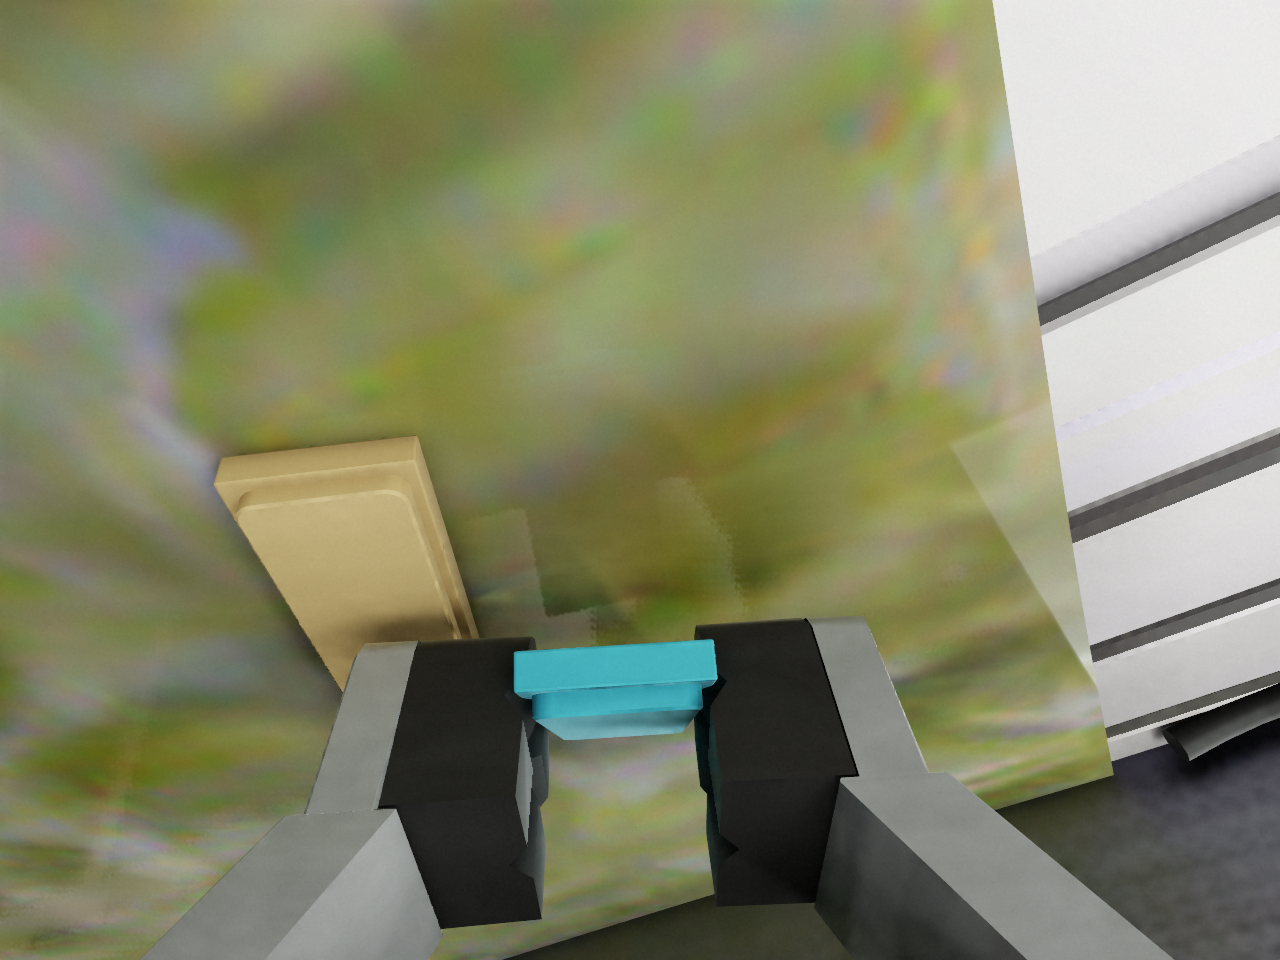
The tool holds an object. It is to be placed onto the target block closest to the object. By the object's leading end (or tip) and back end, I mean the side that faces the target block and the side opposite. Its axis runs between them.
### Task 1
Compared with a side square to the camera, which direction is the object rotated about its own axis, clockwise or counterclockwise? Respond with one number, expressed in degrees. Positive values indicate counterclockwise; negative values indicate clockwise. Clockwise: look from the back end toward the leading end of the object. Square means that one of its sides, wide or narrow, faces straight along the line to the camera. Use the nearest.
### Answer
+1

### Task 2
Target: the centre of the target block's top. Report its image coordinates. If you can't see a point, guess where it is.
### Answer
[388, 648]

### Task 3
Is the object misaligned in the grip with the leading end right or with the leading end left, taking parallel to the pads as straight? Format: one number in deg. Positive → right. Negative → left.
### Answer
0

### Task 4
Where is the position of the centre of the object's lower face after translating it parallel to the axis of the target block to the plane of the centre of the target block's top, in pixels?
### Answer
[609, 615]

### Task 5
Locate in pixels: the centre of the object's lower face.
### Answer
[618, 672]

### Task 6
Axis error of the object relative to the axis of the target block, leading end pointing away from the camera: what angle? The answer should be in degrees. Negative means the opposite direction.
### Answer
-21

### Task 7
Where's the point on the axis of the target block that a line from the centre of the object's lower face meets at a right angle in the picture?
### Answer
[384, 708]

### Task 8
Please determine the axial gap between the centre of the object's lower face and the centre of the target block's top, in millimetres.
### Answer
6.6 mm

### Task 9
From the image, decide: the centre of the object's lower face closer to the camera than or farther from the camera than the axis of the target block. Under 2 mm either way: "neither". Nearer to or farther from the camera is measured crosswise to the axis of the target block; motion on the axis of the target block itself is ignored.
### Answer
closer

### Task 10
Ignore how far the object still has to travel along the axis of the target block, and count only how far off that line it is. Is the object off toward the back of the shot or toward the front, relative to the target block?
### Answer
Toward the front

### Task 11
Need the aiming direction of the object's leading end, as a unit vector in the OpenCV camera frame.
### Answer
[-0.06, -0.93, 0.37]

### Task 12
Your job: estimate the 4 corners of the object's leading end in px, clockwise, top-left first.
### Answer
[513, 650], [713, 638], [688, 687], [553, 695]

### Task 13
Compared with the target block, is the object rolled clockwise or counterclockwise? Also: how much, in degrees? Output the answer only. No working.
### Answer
counterclockwise, 1°
